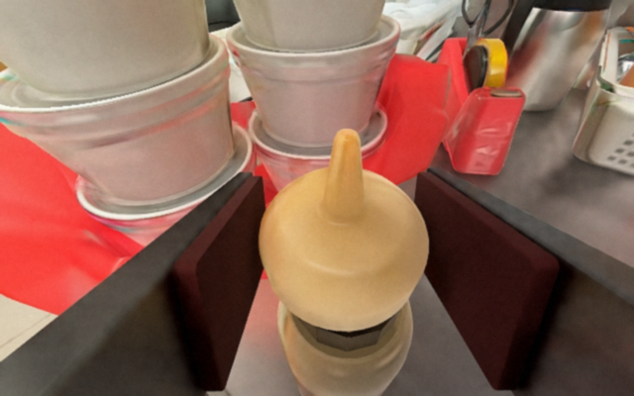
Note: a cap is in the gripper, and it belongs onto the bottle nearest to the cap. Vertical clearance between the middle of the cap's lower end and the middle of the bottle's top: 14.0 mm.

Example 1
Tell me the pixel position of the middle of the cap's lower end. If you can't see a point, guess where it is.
(340, 252)
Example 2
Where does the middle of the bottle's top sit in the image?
(346, 276)
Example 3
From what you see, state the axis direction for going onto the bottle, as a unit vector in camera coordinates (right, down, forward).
[0.04, 0.71, 0.71]
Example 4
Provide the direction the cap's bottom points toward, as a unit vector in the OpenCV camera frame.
[0.04, 0.65, 0.75]
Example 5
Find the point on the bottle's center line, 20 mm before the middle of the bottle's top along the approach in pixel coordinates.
(349, 240)
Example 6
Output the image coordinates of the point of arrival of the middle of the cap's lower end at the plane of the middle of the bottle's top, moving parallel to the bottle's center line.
(339, 276)
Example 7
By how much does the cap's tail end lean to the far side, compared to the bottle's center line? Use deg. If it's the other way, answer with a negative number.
-4
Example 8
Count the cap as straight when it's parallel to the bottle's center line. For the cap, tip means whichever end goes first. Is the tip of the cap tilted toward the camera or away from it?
away
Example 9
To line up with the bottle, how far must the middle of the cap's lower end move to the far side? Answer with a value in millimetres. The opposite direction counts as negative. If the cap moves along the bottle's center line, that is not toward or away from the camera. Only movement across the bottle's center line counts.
0
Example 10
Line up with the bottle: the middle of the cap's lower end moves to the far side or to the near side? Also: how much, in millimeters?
0 mm
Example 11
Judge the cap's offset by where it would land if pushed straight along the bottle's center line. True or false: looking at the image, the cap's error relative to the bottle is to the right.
False
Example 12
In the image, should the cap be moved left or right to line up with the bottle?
Right
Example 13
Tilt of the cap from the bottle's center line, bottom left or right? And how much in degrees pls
1° left
